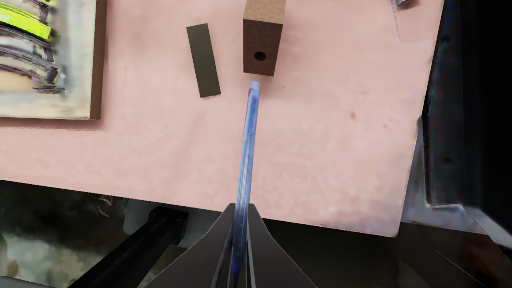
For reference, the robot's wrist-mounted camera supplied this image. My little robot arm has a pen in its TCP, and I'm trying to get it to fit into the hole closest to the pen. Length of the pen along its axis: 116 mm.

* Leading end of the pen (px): x=254, y=84
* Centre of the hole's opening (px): x=260, y=56
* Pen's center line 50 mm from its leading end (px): x=247, y=157
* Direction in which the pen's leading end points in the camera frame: [0.08, -0.94, 0.34]
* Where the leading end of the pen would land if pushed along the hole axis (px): x=259, y=59

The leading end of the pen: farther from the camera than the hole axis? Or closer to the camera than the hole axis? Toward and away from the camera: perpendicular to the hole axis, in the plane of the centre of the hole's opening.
Farther

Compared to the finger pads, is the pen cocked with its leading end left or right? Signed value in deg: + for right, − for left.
3

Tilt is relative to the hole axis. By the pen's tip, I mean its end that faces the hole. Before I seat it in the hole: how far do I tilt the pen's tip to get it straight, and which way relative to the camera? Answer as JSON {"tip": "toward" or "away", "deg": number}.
{"tip": "away", "deg": 4}

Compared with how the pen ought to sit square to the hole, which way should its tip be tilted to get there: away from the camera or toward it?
Away from the camera

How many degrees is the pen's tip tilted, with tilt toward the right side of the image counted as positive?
-3°

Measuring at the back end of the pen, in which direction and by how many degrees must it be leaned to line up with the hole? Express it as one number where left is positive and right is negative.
+3°
